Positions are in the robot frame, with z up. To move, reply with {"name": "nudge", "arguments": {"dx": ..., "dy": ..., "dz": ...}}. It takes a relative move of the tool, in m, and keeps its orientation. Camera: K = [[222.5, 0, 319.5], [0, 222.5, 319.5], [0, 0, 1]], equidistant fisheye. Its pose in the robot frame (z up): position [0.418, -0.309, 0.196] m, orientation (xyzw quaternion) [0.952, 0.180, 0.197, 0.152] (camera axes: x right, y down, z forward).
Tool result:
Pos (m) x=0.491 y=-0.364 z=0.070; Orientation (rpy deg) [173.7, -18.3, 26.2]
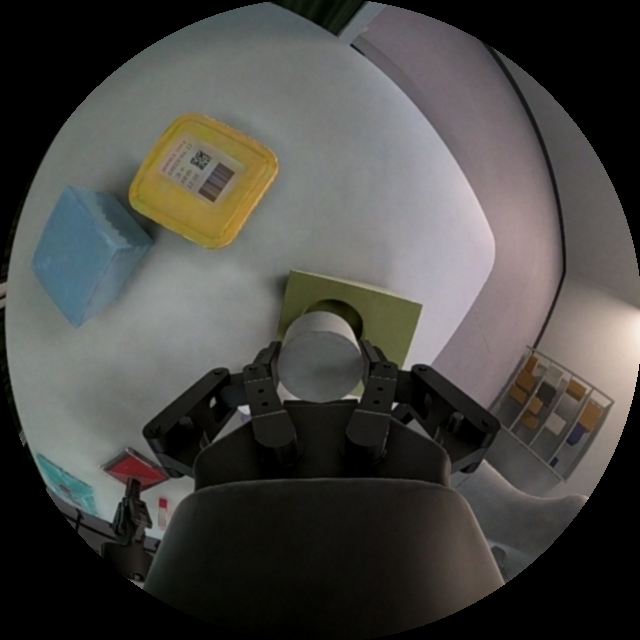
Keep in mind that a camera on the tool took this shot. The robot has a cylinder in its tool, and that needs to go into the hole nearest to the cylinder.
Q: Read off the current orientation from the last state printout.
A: [173.7, -18.3, 26.2]
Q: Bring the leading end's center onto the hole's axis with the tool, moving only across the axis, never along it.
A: {"name": "nudge", "arguments": {"dx": 0.004, "dy": 0.010, "dz": 0.002}}
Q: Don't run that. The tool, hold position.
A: {"name": "nudge", "arguments": {"dx": 0.000, "dy": 0.000, "dz": 0.000}}
